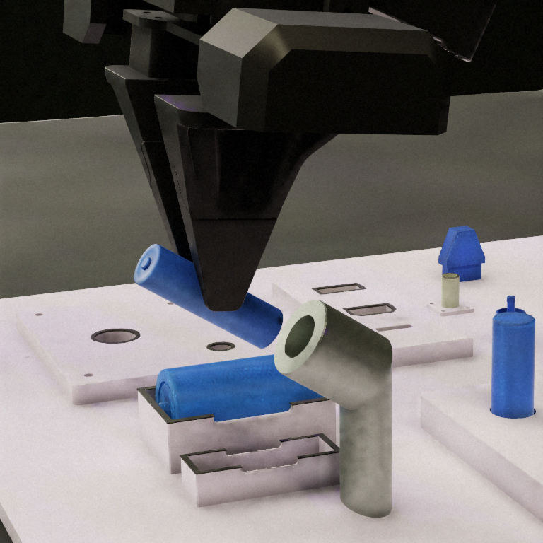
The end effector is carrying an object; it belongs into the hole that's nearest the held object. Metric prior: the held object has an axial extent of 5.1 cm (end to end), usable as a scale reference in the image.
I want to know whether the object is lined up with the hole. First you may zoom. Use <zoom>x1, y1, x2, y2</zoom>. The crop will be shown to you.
<zoom>140, 210, 370, 440</zoom>
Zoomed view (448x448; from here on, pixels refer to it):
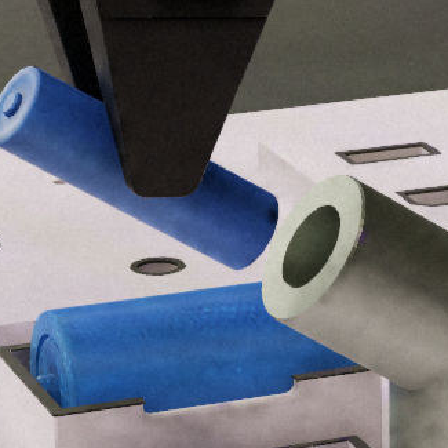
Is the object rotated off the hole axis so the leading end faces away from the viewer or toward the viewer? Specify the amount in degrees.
Away, 1°
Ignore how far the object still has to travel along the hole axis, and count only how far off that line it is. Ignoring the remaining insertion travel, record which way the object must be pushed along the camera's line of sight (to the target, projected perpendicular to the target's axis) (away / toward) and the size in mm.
Away, 2.0 mm
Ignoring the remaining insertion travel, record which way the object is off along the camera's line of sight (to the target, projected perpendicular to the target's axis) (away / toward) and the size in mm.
Toward, 2.0 mm
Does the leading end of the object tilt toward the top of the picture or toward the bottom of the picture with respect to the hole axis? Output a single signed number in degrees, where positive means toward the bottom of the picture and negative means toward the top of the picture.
-1
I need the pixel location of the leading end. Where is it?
[255, 233]
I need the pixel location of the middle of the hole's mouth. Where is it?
[311, 246]
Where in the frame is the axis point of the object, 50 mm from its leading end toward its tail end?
[13, 106]
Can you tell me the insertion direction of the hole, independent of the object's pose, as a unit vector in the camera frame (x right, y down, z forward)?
[0.78, 0.44, 0.43]
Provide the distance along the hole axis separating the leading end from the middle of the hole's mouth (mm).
11.6 mm
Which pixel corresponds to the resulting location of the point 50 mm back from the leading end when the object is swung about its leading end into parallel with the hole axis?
[12, 100]
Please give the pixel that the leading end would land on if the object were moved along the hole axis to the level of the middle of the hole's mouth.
[308, 262]
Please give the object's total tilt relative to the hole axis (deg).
2°
